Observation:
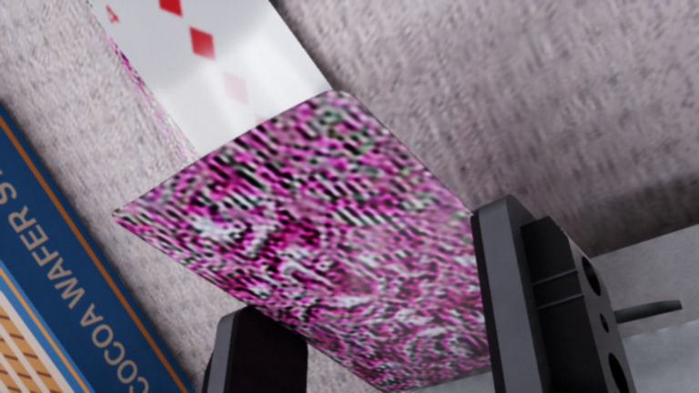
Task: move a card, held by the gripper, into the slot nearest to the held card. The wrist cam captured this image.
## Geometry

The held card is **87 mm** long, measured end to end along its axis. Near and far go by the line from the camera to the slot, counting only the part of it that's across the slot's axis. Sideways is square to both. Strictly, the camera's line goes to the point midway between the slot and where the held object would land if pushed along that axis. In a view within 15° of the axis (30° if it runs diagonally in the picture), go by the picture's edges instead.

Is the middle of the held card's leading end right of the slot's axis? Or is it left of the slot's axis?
left

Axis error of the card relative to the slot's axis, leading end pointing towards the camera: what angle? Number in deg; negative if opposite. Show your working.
If it were straight, the card would be seen about 37° from end-on
It's seen about 37° from end-on
Its back end leans 37 - 37 = 0°
Answer: 0

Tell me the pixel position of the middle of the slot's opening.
(551,332)

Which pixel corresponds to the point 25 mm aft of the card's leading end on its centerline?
(422,323)

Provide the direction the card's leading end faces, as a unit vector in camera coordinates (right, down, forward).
[0.62, 0.54, 0.56]

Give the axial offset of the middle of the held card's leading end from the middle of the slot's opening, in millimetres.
9.2

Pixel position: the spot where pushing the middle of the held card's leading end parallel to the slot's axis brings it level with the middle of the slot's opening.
(498,383)

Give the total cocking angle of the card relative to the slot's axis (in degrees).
3
